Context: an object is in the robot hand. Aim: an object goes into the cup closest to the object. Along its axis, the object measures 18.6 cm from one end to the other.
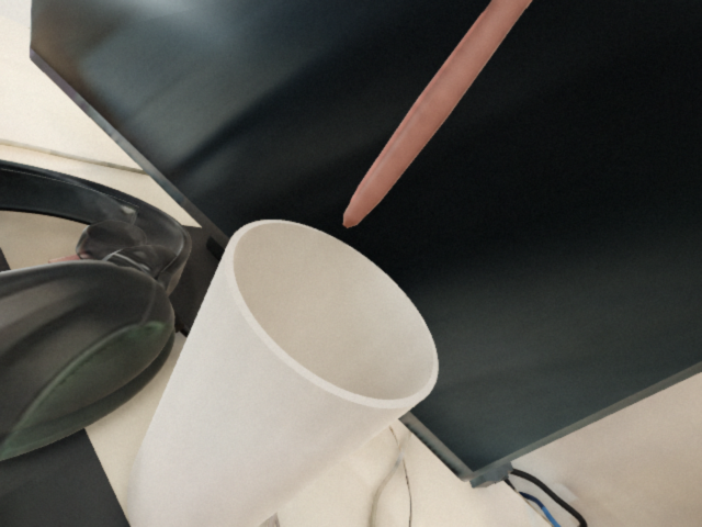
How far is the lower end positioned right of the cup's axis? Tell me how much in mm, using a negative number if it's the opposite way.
-12.1
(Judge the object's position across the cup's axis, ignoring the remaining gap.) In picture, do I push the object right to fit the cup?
Yes
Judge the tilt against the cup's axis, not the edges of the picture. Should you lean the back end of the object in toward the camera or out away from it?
toward
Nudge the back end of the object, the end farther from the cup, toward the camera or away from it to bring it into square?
Toward the camera
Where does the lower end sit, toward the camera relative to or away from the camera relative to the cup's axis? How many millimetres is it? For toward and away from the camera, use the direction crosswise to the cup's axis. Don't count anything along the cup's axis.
14.9 mm away
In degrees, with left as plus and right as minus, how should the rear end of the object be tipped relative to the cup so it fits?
+2°
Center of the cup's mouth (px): (344, 289)
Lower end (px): (345, 226)
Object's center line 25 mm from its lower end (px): (389, 165)
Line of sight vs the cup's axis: 62 deg
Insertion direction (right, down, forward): [-0.54, 0.75, 0.38]
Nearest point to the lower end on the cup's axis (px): (367, 258)
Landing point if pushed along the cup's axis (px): (326, 253)
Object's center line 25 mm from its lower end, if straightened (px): (387, 162)
